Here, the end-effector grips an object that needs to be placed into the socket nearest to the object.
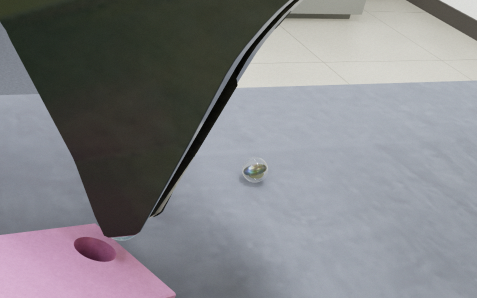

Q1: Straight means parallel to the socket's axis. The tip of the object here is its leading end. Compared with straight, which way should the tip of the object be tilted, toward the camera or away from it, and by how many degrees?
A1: Away from the camera, 3°

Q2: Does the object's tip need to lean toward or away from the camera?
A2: It needs to lean away from the camera.

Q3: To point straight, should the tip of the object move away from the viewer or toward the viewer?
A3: away

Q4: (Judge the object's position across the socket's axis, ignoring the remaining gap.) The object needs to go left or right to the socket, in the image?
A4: Left

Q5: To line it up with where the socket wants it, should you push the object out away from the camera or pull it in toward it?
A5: Pull in

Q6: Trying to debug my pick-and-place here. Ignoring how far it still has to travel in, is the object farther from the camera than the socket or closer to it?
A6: Farther

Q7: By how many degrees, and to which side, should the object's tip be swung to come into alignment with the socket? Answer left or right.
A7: 9 degrees, left

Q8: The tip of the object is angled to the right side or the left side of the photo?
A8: It is angled to the right side.
